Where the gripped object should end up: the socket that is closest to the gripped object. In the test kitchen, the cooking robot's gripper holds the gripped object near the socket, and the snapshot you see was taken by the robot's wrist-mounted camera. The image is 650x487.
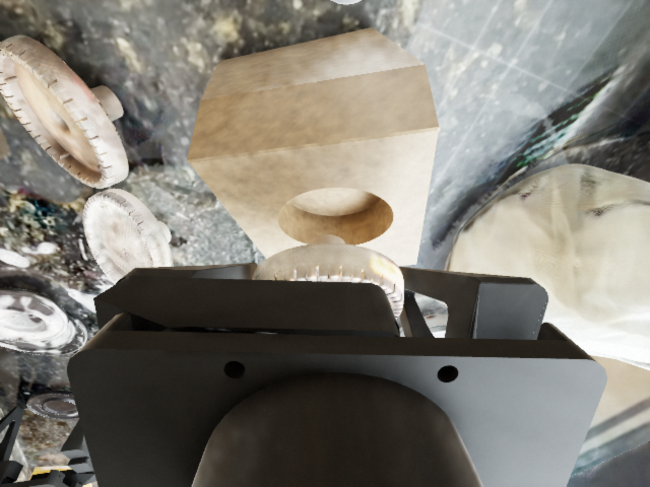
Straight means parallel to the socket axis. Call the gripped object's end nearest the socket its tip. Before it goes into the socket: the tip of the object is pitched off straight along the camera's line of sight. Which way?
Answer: Away from the lens

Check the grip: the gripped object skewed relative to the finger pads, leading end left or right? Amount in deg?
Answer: 1° left
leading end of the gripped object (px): (326,245)
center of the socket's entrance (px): (335,222)
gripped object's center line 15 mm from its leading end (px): (327,270)
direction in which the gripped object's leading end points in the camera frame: [-0.01, -0.81, 0.59]
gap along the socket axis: 0.0134 m
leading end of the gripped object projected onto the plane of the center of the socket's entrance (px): (326,222)
